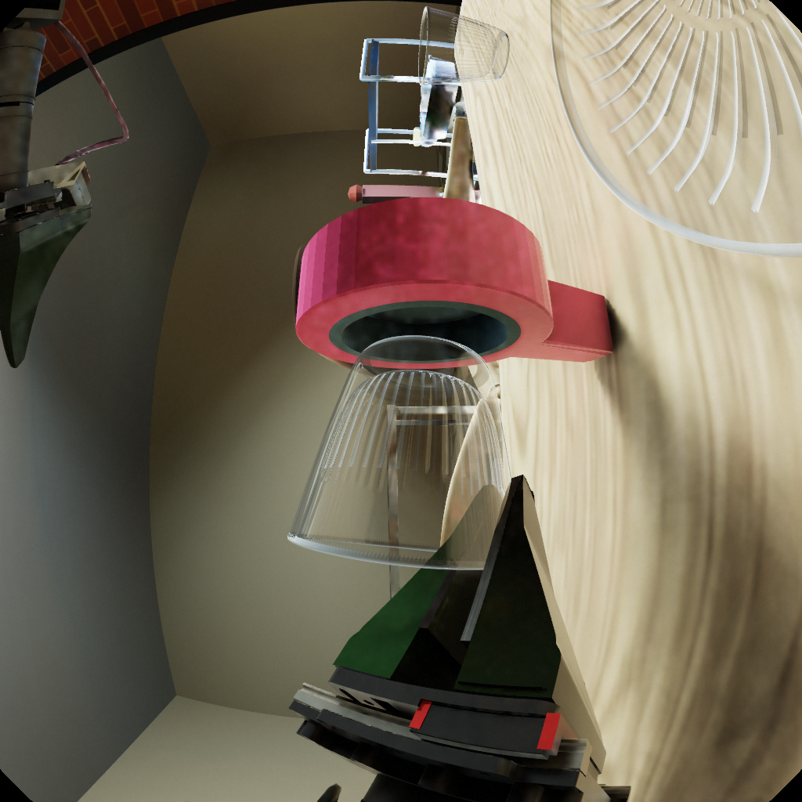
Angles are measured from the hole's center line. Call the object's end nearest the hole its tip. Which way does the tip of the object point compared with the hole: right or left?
Right
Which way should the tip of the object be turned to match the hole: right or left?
Left
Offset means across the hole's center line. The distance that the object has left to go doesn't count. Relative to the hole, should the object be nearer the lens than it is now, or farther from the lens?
Nearer
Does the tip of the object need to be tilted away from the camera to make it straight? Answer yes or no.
no
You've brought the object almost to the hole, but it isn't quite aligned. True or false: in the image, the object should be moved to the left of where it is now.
False
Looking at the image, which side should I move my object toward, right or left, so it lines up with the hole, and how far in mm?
Right, 1 mm
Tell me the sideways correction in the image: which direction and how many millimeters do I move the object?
Right, 1 mm
